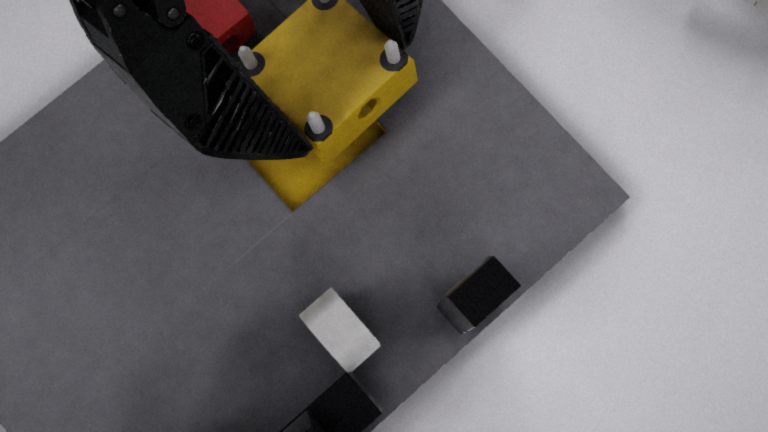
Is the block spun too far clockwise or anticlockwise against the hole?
anticlockwise
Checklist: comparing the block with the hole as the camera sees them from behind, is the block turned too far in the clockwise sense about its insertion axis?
No
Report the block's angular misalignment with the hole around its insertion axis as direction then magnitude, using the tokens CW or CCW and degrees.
CCW 3
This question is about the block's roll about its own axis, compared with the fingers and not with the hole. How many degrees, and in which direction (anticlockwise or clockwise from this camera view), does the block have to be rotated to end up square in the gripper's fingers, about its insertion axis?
4°, anticlockwise
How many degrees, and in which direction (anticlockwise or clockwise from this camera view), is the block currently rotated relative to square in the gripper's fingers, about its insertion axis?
4°, clockwise
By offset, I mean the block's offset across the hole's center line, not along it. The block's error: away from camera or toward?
Away from the camera.
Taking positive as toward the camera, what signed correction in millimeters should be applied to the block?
+9.7 mm
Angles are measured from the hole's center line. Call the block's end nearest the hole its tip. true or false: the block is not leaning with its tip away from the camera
true
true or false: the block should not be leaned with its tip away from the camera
false
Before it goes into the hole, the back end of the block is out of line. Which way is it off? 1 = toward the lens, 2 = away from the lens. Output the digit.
2
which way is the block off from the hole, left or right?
right
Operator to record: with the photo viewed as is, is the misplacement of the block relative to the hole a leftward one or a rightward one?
Rightward
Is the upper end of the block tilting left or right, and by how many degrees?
Left, 4 degrees
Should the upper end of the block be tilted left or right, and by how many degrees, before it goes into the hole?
Right, 4 degrees
